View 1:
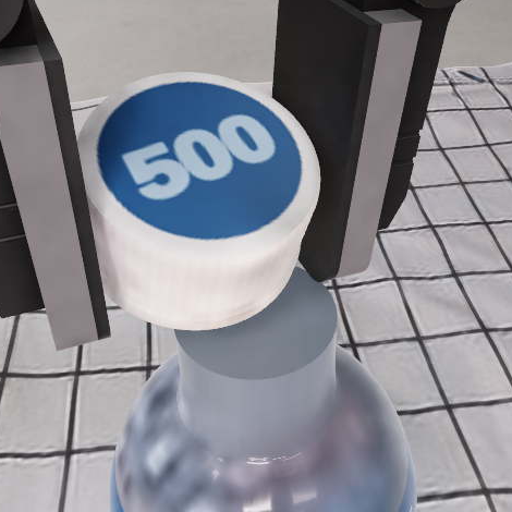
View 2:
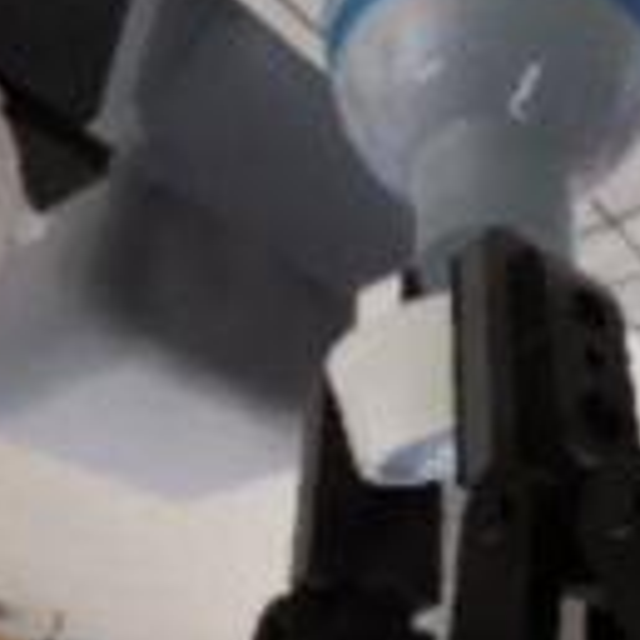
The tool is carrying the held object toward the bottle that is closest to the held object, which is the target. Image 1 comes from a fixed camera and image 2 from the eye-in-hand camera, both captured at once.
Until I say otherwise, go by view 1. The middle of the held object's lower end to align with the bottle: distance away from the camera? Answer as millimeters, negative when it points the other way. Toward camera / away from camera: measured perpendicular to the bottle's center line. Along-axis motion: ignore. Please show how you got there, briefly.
View 1: leading end at (191, 233), bottle at (255, 313)
View 2: leading end at (429, 341), bottle at (496, 273)
Let g be the gap along the axis, d the offset away from view 1's camera, and s the offset to the right in view 1
s ≈ -8.3 mm
In view 1 it looks 12.0 mm out along the axis: 0.68 g + 0.73 d + 0.05 s = 12.0
In view 2 it looks 9.9 mm out along the axis: 0.82 g - 0.49 d - 0.31 s = 9.9
Solving: g = 12.3 mm, d = 5.6 mm
Answer: -5.6

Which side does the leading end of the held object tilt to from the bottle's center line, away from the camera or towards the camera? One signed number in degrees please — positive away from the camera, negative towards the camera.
17

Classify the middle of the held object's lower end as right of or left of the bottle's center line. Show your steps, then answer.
Leading end at (191, 233), bottle at (255, 313)
Gap along the axis ≈ 12.3 mm
Pushed straight on, it lands at (199, 293)
Its miss has a component of 53.4 px left
Scale that way ≈ 6.44 px/mm
Offset = 53.4 / 6.44 = 8.3 mm
Answer: Left

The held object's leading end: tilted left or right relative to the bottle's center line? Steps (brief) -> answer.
Leading end at (191, 233)
10 mm back along its center line: (197, 190)
If it were straight, that would be at (184, 175)
The difference has a component of 12.7 px right
At about 7.59 px/mm, that's 12.7 / 7.59 = 1.7 mm
Its rear end leans asin(1.7 / 10) = 10° that way, so its leading end points left
Answer: Left
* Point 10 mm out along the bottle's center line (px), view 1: (252, 265)
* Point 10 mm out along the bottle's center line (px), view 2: (496, 328)
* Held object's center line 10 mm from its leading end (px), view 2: (448, 402)
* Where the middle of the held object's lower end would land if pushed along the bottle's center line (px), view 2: (432, 273)
